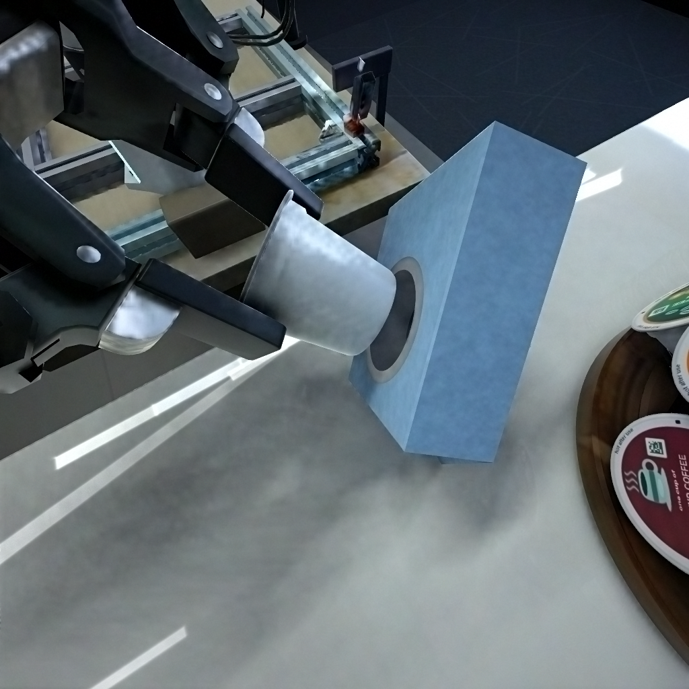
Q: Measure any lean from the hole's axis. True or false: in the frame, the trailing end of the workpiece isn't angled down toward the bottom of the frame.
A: True
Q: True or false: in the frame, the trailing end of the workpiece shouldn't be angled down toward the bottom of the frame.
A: False
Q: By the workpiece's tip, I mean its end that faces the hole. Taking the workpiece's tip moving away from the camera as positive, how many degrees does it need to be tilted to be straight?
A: -3°
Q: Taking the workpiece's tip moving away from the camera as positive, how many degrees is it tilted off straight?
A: 3°
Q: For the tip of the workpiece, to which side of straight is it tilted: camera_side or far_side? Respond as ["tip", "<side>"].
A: ["tip", "far_side"]
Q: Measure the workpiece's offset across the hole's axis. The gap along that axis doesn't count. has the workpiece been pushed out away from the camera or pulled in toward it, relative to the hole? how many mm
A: pushed out away from the camera, 3 mm
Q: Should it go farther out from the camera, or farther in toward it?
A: Farther in toward the camera, 3 mm.
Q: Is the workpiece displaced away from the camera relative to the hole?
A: Yes
